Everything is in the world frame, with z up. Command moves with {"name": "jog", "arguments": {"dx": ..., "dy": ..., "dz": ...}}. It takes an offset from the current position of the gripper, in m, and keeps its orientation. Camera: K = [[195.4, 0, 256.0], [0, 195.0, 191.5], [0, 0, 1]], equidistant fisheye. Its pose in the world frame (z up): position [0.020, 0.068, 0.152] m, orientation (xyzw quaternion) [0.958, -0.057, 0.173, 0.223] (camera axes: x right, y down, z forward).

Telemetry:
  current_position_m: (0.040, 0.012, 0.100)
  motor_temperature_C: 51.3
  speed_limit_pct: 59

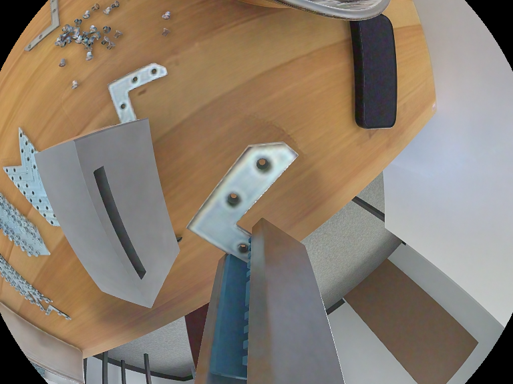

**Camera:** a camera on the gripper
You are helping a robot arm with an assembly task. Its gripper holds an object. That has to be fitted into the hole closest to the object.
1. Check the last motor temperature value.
51.3 C
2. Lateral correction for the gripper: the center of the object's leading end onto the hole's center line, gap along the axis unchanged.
{"name": "jog", "arguments": {"dx": -0.003, "dy": 0.001, "dz": 0.007}}
